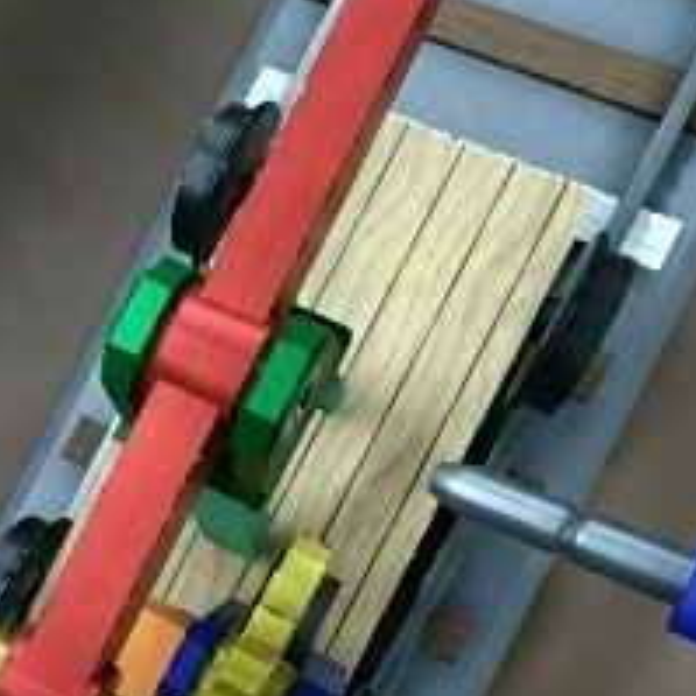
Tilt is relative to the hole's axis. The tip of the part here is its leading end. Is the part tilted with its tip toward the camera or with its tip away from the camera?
It's tilted 13.5° with its tip away from the camera.
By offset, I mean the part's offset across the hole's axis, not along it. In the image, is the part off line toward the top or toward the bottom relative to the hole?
Toward the bottom
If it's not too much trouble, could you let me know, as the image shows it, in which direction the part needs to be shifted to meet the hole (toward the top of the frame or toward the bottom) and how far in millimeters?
Toward the top of the frame, 1 mm
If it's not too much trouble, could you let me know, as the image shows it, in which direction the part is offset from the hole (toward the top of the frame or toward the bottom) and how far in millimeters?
Toward the bottom of the frame, 1 mm
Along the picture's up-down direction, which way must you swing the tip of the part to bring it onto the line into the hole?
Upward
